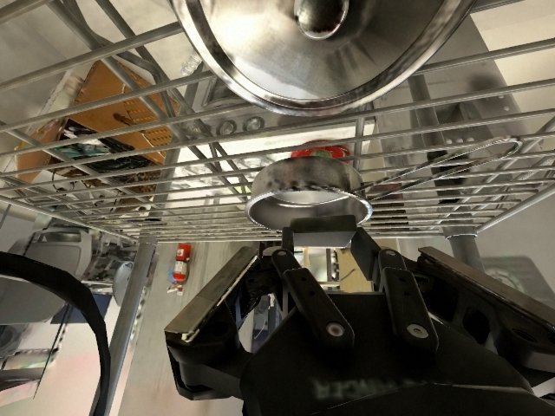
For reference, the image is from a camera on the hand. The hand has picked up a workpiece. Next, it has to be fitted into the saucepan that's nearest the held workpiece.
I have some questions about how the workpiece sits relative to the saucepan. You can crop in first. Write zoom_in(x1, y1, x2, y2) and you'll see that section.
zoom_in(200, 90, 500, 390)
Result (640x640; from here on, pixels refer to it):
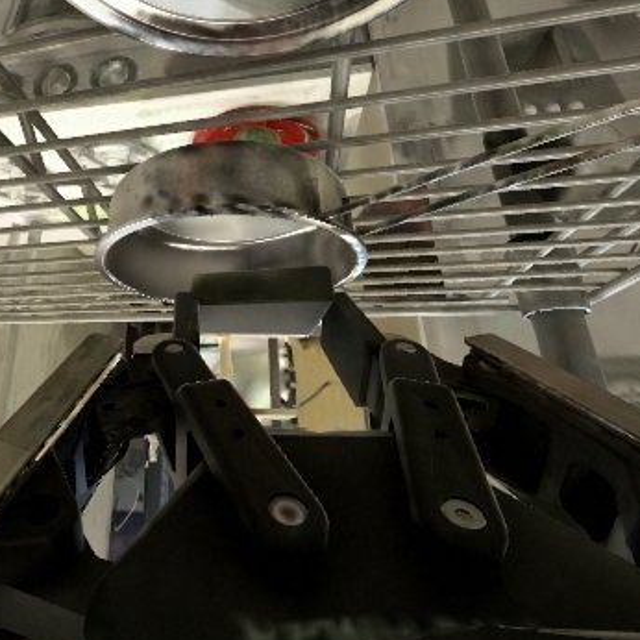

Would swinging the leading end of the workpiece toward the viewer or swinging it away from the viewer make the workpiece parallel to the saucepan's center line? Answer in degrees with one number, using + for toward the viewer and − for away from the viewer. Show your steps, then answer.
If it were straight, the workpiece would be seen about 71° from end-on
It's seen about 66° from end-on
Its tail end leans 71 - 66 = 5° toward the viewer, so its leading end points away from the viewer
Answer: +5

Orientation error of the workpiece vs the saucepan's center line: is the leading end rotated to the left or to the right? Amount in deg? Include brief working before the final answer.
Leading end at (258, 285)
10 mm back along its center line: (261, 310)
If it were straight, that would be at (259, 311)
The difference has a component of 1.5 px to the right
At about 2.76 px/mm, that's 1.5 / 2.76 = 0.5 mm
Its tail end leans asin(0.5 / 10) = 3° that way, so its leading end points to the left
Answer: 3 degrees left
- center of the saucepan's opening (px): (225, 271)
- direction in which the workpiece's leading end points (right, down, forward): [0.01, -0.87, 0.48]
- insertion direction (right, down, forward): [0.05, -0.92, 0.39]
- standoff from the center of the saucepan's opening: 4.1 mm
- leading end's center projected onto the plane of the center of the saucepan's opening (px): (258, 275)
